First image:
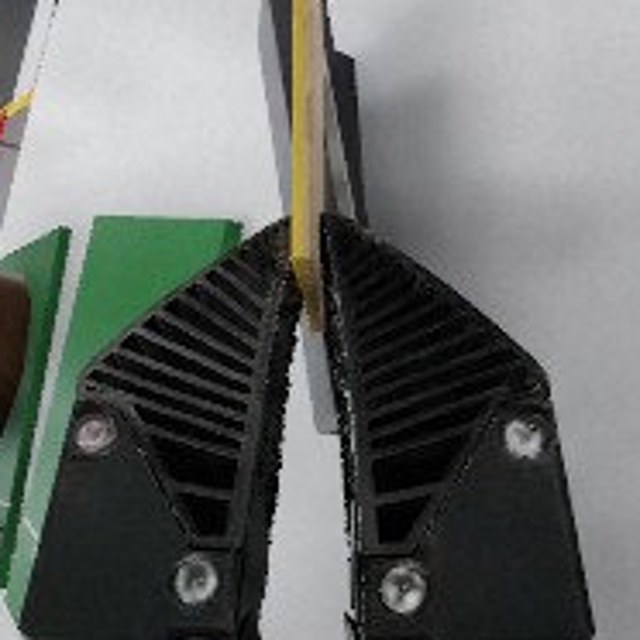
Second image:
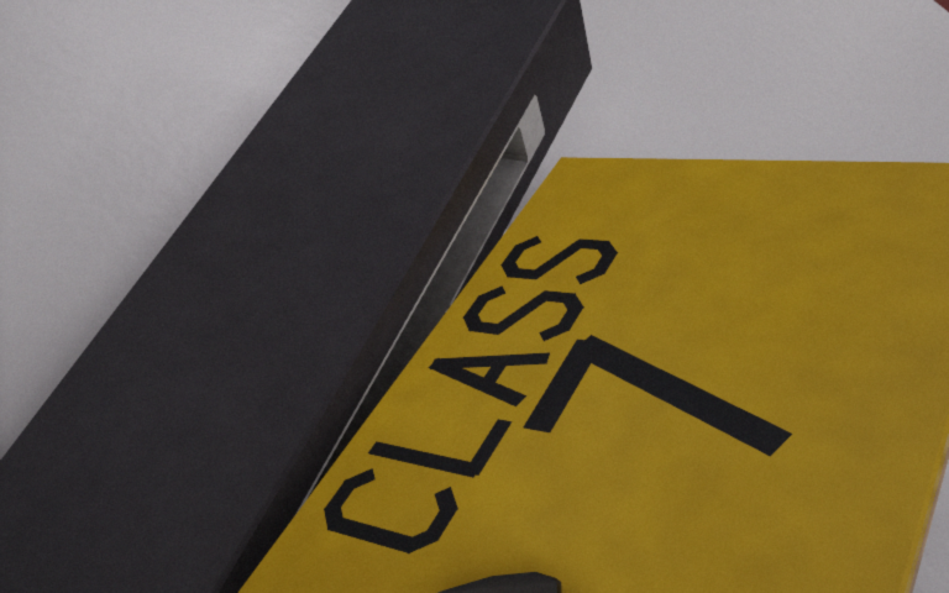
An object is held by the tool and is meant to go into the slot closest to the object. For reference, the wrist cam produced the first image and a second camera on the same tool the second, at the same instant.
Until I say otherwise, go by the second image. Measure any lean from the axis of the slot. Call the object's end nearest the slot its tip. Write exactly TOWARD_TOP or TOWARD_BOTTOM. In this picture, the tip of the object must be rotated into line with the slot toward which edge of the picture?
TOWARD_TOP
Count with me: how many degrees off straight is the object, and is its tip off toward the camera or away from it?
9 degrees, away from the camera.
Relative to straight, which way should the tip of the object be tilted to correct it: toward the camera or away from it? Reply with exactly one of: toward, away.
toward
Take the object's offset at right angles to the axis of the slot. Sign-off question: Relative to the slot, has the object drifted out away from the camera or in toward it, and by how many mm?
In toward the camera, 3.9 mm
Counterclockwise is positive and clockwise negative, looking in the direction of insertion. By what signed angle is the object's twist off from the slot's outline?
-9°
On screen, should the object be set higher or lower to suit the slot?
lower
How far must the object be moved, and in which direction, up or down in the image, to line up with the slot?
1.9 mm down
